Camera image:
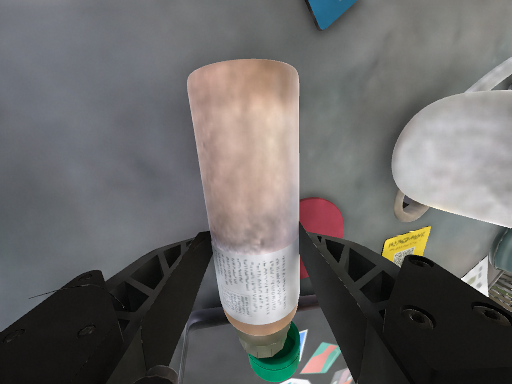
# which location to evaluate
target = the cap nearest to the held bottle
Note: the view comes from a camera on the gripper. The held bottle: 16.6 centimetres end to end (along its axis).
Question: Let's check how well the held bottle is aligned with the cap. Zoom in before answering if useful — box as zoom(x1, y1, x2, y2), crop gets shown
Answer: zoom(150, 104, 430, 384)
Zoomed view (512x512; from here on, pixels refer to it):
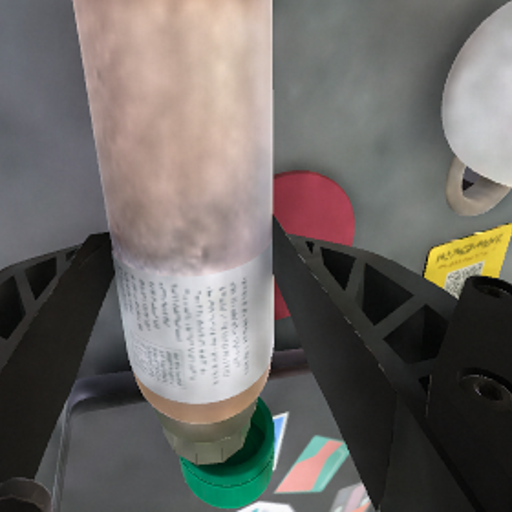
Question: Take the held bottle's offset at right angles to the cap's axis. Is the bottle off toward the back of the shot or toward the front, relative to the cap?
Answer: Toward the front
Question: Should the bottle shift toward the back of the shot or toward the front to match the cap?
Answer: Toward the back
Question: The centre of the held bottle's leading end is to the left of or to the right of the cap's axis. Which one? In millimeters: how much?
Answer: 7 mm left
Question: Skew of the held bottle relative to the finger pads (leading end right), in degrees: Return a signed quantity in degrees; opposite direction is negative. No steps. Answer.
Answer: 1
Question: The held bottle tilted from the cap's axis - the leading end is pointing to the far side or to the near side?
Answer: Far side
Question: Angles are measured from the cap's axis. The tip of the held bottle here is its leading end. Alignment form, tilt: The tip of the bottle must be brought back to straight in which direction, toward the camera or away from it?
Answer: The tip must be brought back 4° toward the camera.
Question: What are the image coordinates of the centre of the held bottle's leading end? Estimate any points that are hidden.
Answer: [206, 416]
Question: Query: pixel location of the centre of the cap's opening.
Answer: [224, 422]
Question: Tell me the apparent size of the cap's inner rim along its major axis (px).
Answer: 83
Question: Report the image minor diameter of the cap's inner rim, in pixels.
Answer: 78
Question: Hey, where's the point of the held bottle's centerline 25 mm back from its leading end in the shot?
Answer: [202, 368]
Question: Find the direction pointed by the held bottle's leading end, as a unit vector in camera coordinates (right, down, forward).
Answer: [0.07, 0.95, 0.29]
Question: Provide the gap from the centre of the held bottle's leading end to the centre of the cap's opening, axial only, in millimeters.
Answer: 7
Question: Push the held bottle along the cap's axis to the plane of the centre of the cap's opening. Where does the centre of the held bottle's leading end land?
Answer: [207, 430]
